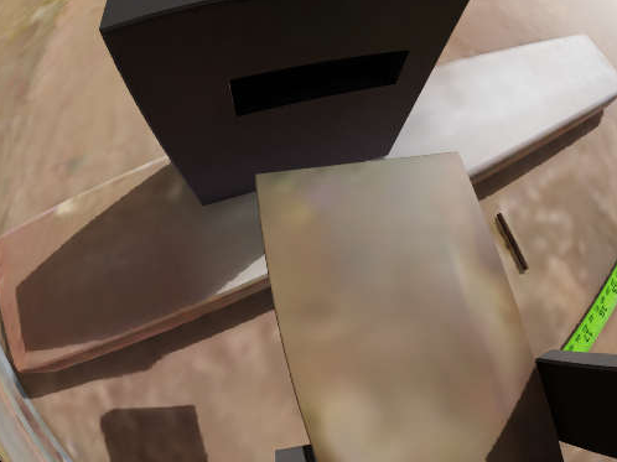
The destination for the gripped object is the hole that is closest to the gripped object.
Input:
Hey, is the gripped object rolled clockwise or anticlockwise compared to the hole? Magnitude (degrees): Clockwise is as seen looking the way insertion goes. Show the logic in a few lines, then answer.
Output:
Across its leading end, its midline runs from x=256, y=186 to x=449, y=162
Matched to the hole, that would run from x=256, y=189 to x=450, y=159
So it's rolled about 3° clockwise
=> Clockwise, 3°
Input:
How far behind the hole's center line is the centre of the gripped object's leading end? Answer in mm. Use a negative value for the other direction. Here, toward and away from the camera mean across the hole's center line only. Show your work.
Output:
Leading end at x=360, y=173, hole at x=322, y=80
Gap along the axis ≈ 34.7 mm
Pushed straight in, it lands at x=318, y=67
Its miss has a component of 13.6 px toward the viewer
Scale that way ≈ 2.06 px/mm
Offset = 13.6 / 2.06 = 6.6 mm
=> -6.6
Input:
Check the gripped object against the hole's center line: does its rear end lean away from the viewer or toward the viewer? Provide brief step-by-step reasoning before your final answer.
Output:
If it were straight, the gripped object would be seen about 70° from end-on
It's seen about 64° from end-on
Its rear end leans 70 - 64 = 6° toward the viewer, so its leading end points away from the viewer
=> Toward
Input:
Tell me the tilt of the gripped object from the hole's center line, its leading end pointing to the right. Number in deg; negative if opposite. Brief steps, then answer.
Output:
Leading end at x=360, y=173
50 mm back along its center line: x=424, y=383
If it were straight, that would be at x=446, y=369
The difference has a component of 24.7 px to the left
At about 4.68 px/mm, that's 24.7 / 4.68 = 5.3 mm
Its rear end leans asin(5.3 / 50) = 6° that way, so its leading end points to the right
=> 6
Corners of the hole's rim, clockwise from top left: x=228, y=80, x=410, y=49, x=395, y=83, x=236, y=116
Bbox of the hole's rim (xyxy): [228, 49, 410, 116]
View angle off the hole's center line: 53°
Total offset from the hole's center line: 6.6 mm
